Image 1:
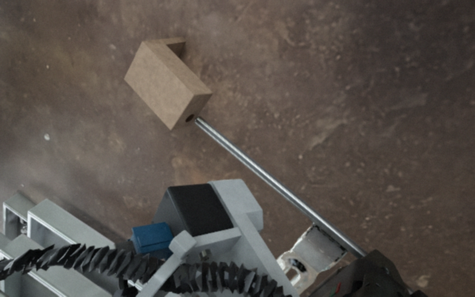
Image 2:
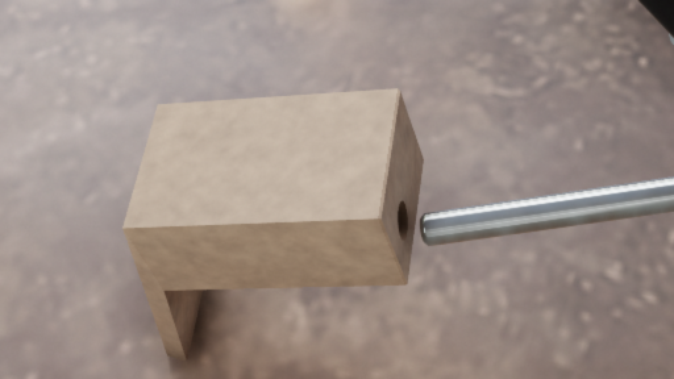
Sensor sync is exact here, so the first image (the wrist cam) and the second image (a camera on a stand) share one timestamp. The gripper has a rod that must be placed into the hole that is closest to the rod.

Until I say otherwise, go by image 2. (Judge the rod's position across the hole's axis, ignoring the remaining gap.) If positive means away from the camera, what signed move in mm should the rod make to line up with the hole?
-4.7 mm
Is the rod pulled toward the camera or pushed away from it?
pushed
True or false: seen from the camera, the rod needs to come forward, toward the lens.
True
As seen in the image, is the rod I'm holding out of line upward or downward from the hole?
downward
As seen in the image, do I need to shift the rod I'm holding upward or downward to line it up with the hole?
upward
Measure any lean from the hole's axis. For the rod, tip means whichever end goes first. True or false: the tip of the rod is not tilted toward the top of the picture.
True
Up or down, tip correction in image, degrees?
Up 6°
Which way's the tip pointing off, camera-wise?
Toward the camera.
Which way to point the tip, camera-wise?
Away from the camera.
